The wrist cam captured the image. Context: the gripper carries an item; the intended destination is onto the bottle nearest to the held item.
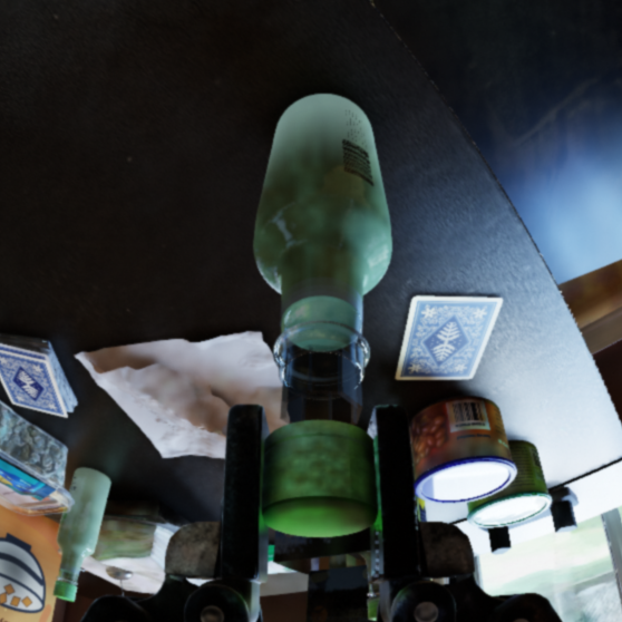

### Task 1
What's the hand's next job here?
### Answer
It's lined up and straight, so push it straight on.
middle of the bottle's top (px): [320, 413]
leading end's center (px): [319, 448]
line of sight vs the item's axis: 61.3 deg
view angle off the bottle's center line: 57.2 deg
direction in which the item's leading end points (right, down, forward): [0.00, -0.68, 0.73]
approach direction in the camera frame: [0.01, -0.68, 0.73]
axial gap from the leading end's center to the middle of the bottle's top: 9.8 mm
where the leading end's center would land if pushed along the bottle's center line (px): [319, 413]
